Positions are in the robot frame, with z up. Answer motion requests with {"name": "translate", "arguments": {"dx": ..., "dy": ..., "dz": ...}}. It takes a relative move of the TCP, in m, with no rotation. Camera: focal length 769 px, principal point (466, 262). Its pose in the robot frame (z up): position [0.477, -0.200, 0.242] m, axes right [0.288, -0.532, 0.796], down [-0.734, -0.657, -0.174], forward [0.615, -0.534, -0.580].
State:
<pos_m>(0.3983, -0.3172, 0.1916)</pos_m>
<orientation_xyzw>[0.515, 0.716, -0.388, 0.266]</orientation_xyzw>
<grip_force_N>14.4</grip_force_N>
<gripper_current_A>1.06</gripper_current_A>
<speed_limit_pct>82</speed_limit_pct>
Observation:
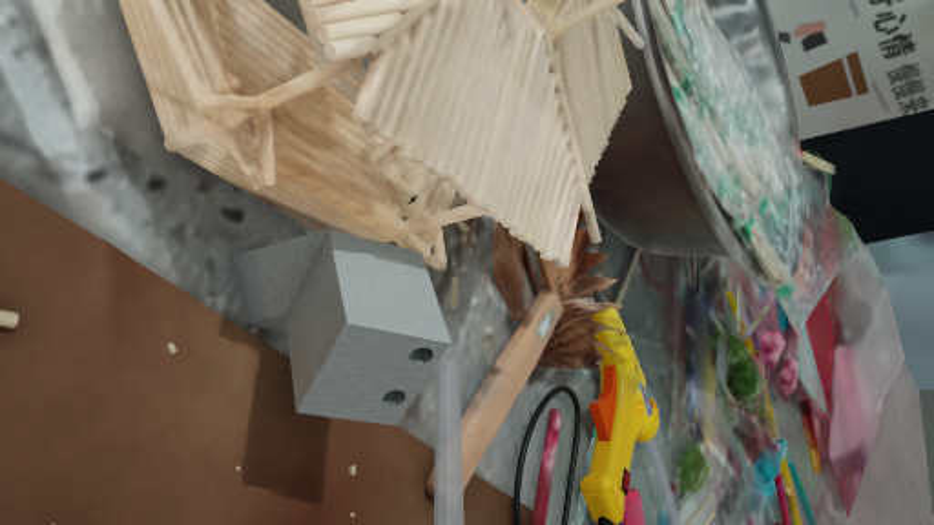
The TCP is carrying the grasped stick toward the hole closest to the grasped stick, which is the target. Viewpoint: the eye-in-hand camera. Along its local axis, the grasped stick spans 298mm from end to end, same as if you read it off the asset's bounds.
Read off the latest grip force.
14.4 N
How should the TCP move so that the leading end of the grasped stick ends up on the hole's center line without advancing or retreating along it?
{"name": "translate", "arguments": {"dx": -0.0037, "dy": 0.0020, "dz": -0.0055}}
